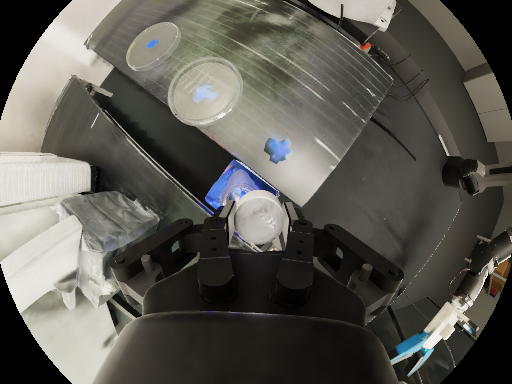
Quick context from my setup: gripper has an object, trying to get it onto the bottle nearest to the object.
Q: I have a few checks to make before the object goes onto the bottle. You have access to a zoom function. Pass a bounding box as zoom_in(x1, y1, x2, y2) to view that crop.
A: zoom_in(210, 160, 320, 270)
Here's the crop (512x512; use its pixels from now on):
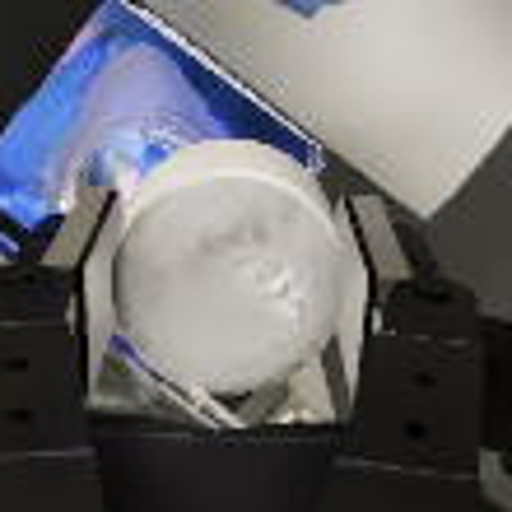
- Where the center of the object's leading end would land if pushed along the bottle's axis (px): x=229, y=220
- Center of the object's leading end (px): x=228, y=245
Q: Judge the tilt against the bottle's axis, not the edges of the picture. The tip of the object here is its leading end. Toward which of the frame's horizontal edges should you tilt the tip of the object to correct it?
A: Toward the bottom edge
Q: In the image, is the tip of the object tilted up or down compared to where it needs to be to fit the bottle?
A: up
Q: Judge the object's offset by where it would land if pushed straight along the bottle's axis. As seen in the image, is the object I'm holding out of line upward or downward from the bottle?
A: downward
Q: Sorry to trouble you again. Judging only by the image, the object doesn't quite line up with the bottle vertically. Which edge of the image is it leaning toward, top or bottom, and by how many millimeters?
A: Bottom, 2 mm
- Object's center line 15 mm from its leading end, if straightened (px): x=228, y=265
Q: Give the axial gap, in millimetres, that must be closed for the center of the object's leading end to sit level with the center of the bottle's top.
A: Can't tell exactly from nearly end-on: about 18 to 37 mm. A side view would help.
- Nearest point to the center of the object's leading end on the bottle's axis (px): x=122, y=232
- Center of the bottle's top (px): x=136, y=209
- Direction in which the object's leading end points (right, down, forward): [0.02, -0.20, 0.98]
